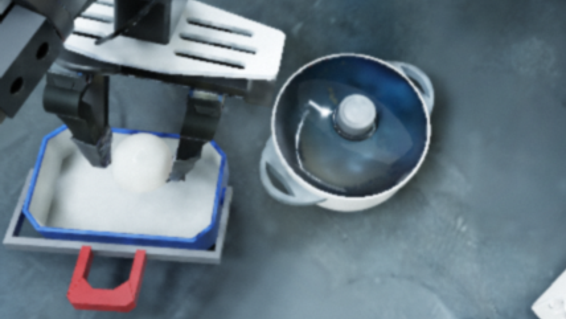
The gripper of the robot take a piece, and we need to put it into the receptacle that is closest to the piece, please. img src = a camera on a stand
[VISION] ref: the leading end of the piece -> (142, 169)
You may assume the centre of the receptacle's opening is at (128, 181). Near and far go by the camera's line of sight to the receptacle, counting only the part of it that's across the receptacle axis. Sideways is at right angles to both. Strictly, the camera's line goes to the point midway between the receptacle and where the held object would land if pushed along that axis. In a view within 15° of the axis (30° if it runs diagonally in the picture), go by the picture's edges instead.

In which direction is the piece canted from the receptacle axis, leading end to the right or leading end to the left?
Left
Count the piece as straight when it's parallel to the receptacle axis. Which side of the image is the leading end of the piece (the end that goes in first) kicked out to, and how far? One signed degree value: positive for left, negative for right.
13.9°
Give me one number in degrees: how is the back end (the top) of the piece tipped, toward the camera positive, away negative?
-11.5°
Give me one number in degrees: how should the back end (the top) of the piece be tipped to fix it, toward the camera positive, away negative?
+11.5°
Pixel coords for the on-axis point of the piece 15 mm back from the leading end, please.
(142, 156)
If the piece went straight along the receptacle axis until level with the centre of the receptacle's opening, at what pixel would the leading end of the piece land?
(145, 175)
